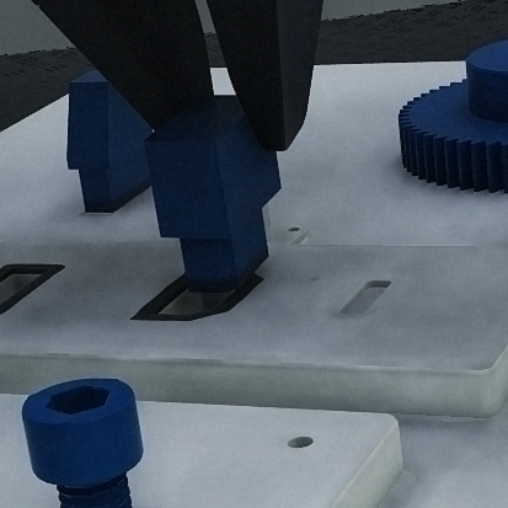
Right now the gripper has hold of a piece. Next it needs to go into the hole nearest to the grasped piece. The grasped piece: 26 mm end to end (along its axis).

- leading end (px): [231, 271]
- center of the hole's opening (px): [202, 293]
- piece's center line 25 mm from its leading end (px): [207, 122]
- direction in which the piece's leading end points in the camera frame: [0.13, 0.89, 0.44]
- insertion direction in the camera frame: [0.12, 0.92, 0.38]
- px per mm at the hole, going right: 6.3
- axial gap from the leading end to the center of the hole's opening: 2.1 mm
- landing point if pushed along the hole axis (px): [233, 283]
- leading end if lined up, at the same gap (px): [201, 281]
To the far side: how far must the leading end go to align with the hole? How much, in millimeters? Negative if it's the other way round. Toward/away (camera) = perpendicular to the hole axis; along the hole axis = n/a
-2.8
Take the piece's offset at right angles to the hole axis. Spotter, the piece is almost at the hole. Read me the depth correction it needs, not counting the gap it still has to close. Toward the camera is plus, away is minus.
+2.8 mm
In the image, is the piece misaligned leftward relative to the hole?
No
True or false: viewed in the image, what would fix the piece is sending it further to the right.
False
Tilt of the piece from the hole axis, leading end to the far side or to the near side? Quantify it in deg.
far side, 4 degrees
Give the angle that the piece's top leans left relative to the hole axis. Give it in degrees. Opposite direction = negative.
1
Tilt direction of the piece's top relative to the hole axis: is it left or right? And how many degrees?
left, 1 degree
